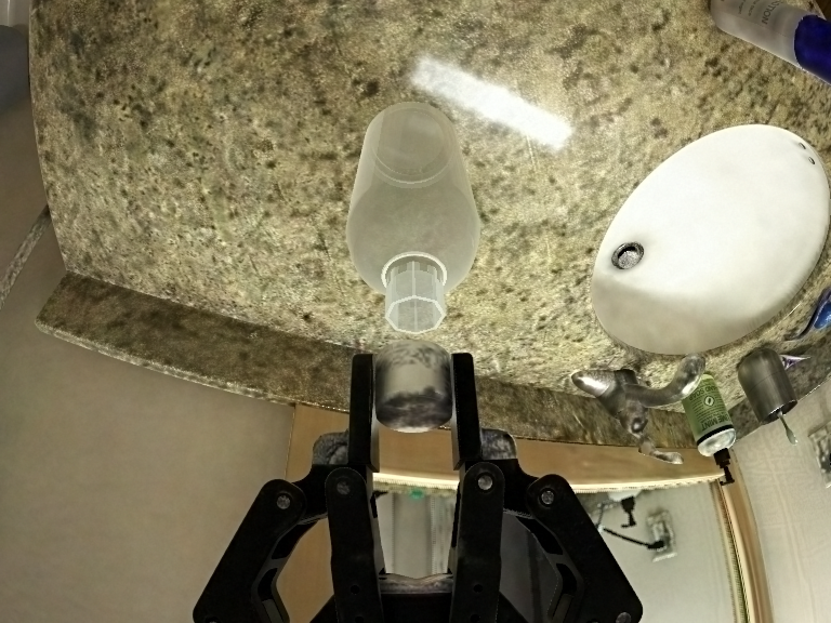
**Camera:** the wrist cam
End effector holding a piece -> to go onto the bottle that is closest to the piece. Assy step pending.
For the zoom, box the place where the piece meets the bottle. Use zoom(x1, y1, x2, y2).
zoom(330, 260, 530, 460)
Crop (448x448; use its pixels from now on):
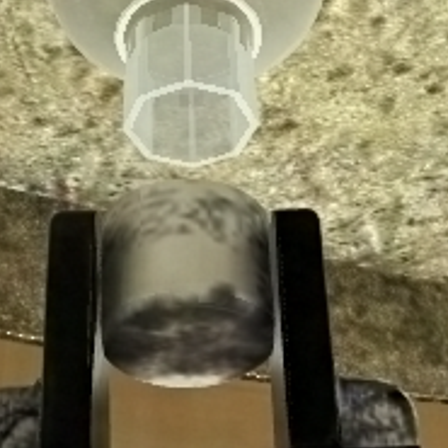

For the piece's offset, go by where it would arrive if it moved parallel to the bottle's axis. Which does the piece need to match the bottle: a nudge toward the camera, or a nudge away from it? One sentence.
It needs a nudge toward the camera.

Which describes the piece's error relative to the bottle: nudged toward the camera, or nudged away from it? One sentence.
It's nudged away from the camera.

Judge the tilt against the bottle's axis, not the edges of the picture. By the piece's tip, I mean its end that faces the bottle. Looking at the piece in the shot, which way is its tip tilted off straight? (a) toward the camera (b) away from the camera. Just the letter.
b

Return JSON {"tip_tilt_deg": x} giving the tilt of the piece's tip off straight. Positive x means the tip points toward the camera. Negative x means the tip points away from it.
{"tip_tilt_deg": -4}

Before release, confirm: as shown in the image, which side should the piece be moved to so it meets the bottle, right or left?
Right
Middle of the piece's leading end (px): [186, 235]
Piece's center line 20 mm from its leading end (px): [187, 337]
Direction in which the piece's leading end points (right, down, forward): [-0.02, -0.70, 0.72]
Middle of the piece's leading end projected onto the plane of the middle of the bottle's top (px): [185, 158]
